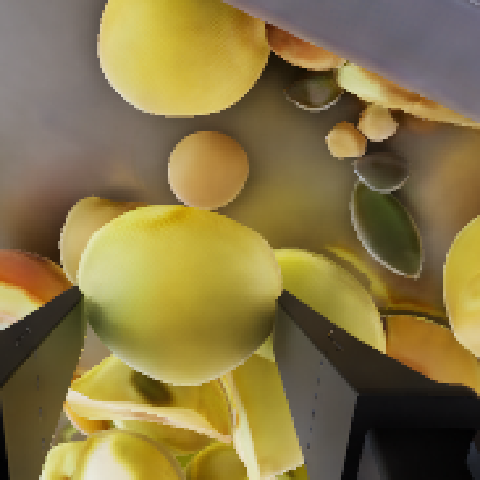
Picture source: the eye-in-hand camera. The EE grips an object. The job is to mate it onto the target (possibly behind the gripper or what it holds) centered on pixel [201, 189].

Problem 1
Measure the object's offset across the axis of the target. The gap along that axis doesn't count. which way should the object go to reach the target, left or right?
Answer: left
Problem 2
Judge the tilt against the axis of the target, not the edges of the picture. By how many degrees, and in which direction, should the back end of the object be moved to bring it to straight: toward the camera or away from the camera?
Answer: 10.2°, away from the camera
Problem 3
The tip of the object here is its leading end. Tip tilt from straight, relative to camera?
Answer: 10.2° away from the camera.
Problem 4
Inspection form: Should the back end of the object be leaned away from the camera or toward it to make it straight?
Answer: The back end should be leaned 10.2° away from the camera.
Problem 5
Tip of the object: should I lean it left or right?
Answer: Right.
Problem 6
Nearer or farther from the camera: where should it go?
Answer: nearer
